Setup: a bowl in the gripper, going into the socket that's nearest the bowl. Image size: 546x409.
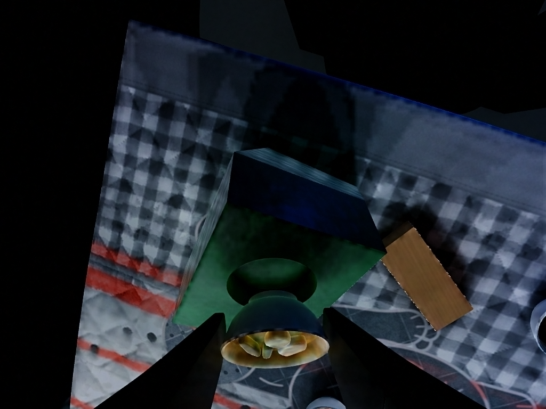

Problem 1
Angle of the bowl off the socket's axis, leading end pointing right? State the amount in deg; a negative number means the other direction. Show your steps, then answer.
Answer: Leading end at [273, 302]
20 mm back along its center line: [275, 351]
If it were straight, that would be at [274, 349]
The difference has a component of 0.7 px right
At about 2.61 px/mm, that's 0.7 / 2.61 = 0.3 mm
Its rear end leans asin(0.3 / 20) = 1° that way, so its leading end points left
So: -1

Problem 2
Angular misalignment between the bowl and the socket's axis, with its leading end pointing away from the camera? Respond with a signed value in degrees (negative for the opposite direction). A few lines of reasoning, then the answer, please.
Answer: If it were straight, the bowl would be seen about 59° from end-on
It's seen about 64° from end-on
Its rear end leans 64 - 59 = 5° farther from the camera, so its leading end points closer to the camera
So: -5
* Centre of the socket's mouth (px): [271, 287]
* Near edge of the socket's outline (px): [270, 257]
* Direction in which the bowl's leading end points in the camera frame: [-0.05, -0.71, 0.70]
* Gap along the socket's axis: 7.3 mm
